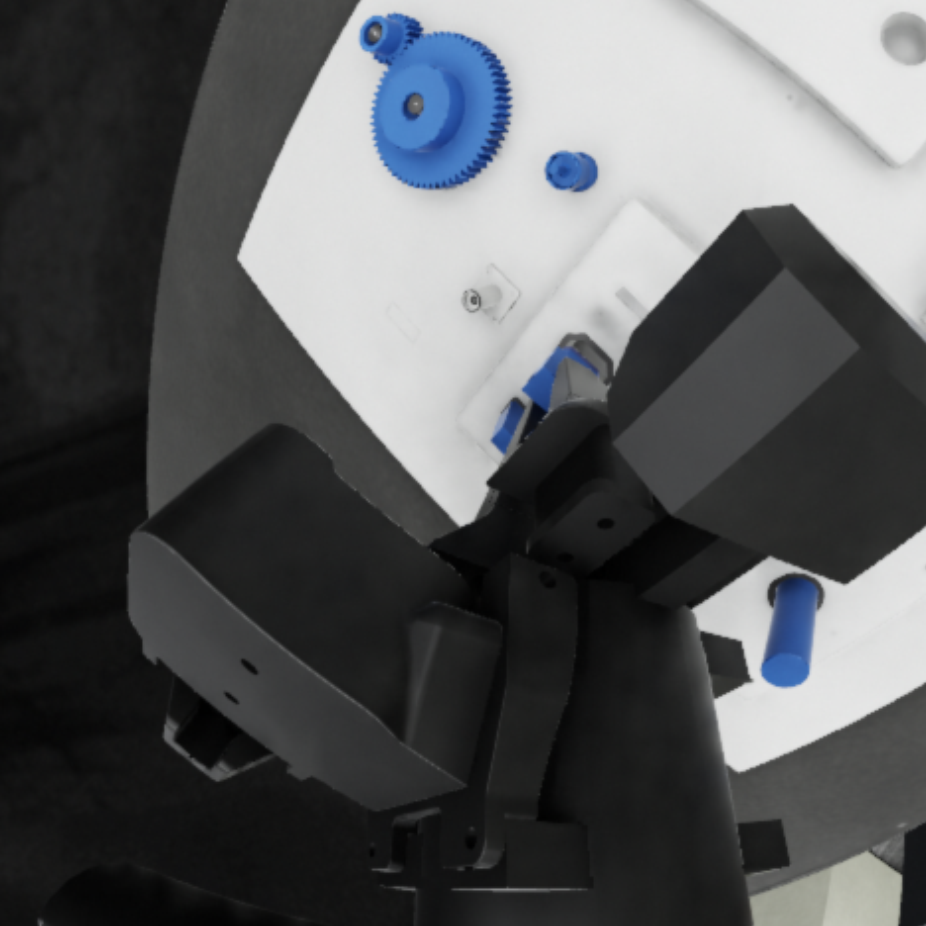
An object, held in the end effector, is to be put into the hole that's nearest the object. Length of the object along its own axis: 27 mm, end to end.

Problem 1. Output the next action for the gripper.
Swing the object's back end 8.7° left and 7.9° toward the top of the picture, pivoting on its leading end. Shift the object 1.5 mm right and 1.0 mm toward the top of the picture. Then guide it straight in.
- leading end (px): (578, 366)
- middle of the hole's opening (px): (586, 361)
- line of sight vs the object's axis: 28.0°
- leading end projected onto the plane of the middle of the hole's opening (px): (582, 363)
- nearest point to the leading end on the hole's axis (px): (582, 363)
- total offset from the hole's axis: 1.8 mm
